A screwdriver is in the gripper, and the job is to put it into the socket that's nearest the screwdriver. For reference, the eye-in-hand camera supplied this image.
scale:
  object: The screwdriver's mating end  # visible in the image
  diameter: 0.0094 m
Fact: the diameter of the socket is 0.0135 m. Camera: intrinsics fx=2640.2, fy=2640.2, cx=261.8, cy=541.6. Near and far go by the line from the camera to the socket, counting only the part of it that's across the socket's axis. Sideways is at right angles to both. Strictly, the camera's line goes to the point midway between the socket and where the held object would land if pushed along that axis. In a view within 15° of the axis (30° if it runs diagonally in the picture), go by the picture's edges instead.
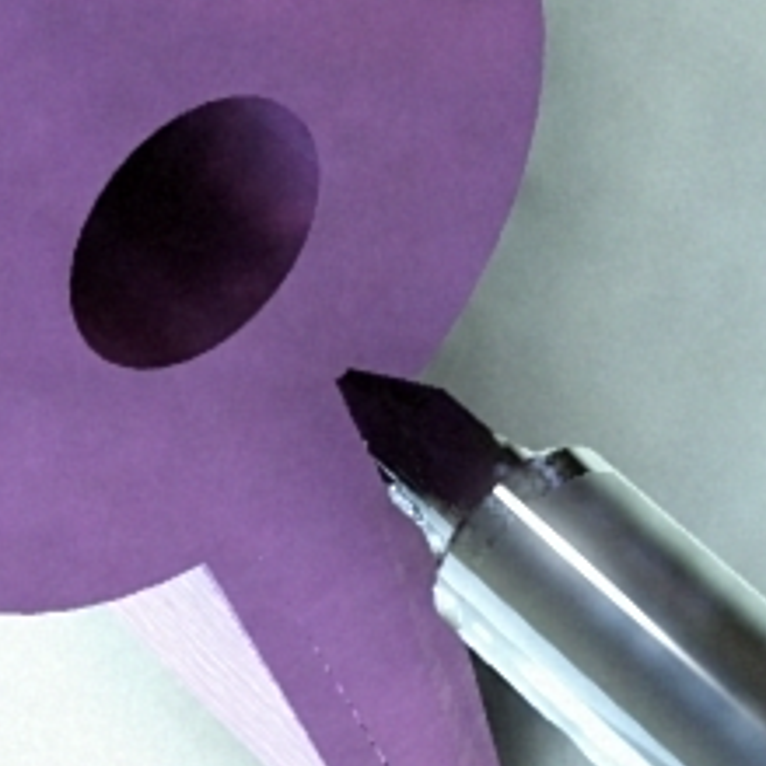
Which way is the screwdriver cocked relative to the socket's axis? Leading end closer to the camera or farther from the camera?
Closer
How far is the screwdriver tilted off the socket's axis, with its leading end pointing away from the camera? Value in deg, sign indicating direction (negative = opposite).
-5
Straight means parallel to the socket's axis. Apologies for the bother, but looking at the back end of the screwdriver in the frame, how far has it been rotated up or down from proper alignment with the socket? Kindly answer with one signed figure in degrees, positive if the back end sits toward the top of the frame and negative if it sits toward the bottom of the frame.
-2°
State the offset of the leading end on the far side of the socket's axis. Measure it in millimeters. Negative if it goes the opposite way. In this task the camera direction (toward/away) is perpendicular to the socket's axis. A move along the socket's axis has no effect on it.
7
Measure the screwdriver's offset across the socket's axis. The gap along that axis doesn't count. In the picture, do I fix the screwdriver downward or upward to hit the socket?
Fix it upward in the picture.
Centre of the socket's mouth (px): [198, 236]
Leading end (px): [343, 378]
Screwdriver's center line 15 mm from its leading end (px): [575, 587]
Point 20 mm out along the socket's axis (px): [503, 487]
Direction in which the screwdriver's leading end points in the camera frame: [-0.62, -0.60, 0.50]
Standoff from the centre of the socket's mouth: 6 mm
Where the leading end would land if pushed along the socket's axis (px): [261, 310]
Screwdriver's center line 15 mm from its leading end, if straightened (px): [573, 570]
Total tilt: 5 degrees
